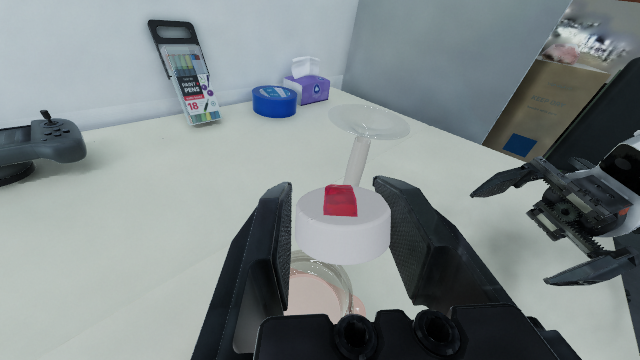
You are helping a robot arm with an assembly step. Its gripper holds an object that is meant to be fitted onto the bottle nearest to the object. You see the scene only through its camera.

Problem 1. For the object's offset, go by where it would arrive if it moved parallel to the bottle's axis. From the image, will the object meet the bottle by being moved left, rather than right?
Yes
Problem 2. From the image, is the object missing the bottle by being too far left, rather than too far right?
No
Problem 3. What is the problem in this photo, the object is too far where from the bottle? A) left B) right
B
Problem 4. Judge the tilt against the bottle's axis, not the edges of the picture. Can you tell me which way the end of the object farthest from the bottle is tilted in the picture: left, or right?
Left
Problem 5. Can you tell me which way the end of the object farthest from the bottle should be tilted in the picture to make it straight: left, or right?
Right
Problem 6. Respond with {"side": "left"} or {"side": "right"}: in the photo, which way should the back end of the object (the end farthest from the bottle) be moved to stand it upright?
{"side": "right"}
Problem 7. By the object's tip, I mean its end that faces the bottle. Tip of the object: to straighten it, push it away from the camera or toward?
Away
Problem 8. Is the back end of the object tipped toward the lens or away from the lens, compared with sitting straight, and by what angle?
Away from the lens, 14.7°
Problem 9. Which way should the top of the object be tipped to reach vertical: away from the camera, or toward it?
toward
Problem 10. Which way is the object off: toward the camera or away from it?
Away from the camera, 22.6 mm.
